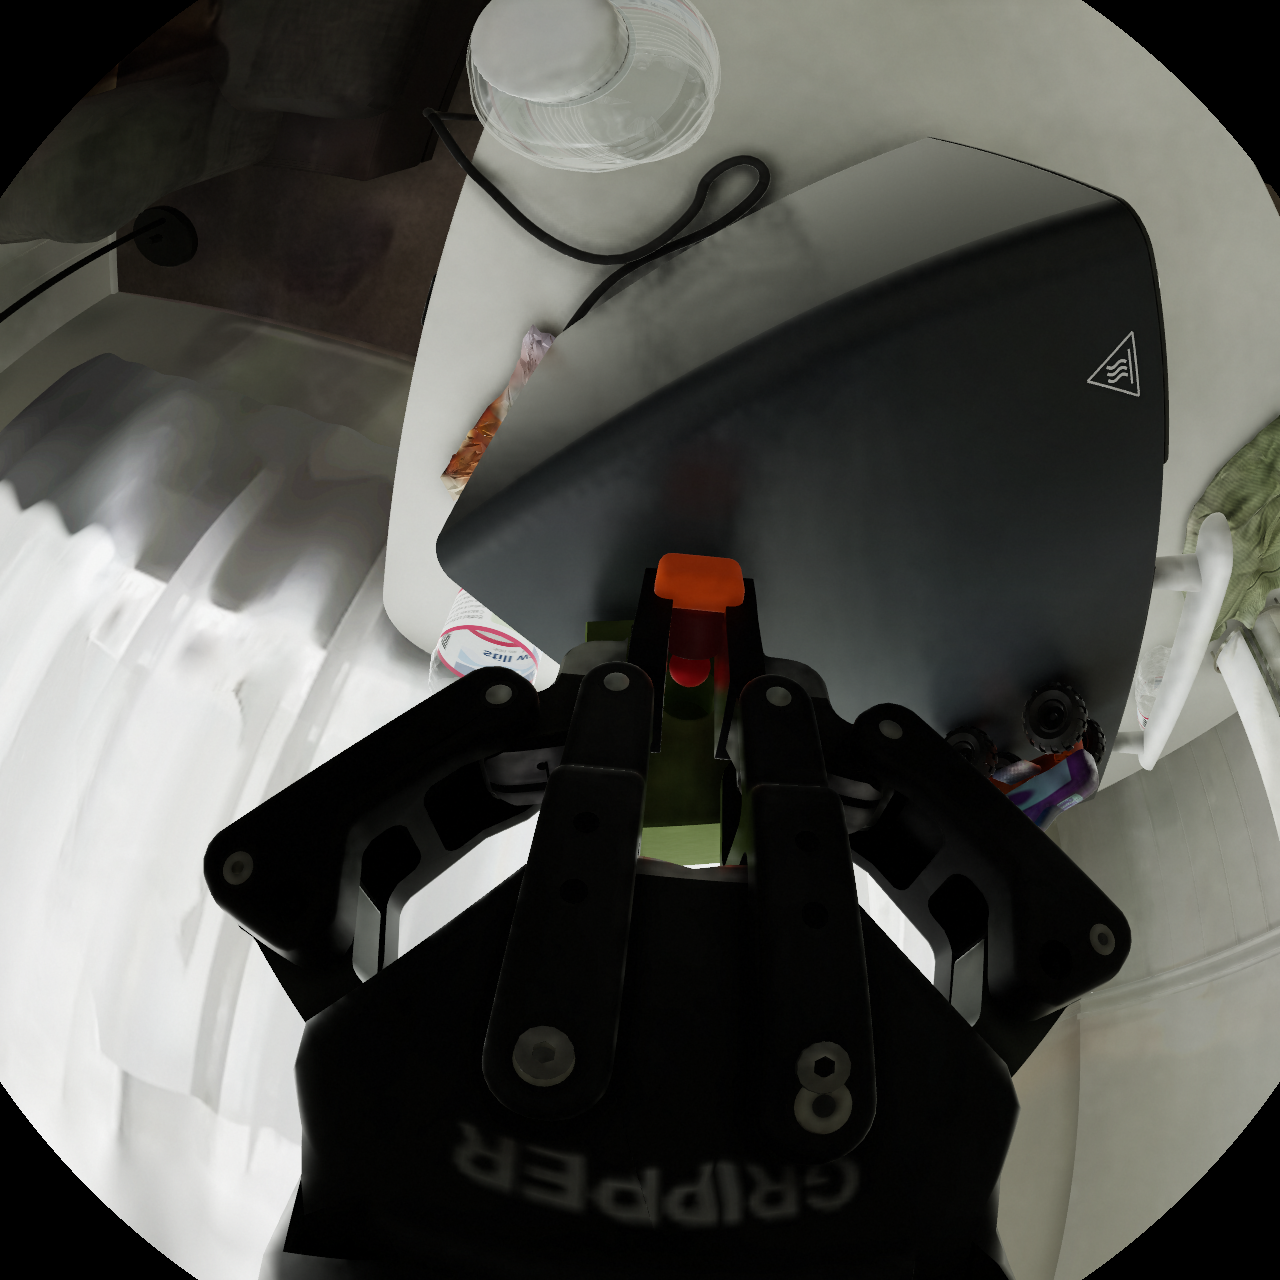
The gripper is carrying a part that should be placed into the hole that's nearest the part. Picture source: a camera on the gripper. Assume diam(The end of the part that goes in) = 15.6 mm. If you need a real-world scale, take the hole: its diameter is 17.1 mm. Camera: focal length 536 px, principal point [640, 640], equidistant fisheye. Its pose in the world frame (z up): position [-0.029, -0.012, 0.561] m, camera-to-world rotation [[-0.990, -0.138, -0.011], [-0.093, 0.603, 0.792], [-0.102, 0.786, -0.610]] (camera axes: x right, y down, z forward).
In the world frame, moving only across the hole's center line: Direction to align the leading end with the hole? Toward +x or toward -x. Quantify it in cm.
0.0 cm

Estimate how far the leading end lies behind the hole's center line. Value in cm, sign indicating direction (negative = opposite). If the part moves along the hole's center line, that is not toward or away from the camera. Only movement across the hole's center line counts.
-0.3

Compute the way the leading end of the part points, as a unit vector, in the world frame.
[-0.07, 0.92, 0.37]

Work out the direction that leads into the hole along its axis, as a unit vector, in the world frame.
[-0.09, 1.00, 0.00]

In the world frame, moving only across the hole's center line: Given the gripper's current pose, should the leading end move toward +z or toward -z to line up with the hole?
-z

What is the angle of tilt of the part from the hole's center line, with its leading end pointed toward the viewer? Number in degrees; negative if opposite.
+22

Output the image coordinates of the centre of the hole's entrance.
[687, 691]

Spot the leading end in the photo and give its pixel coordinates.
[687, 683]

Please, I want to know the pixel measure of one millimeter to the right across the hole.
3.8

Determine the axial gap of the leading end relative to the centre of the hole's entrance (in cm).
0.8 cm

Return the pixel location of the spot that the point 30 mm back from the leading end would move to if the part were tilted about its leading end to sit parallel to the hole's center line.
[698, 600]
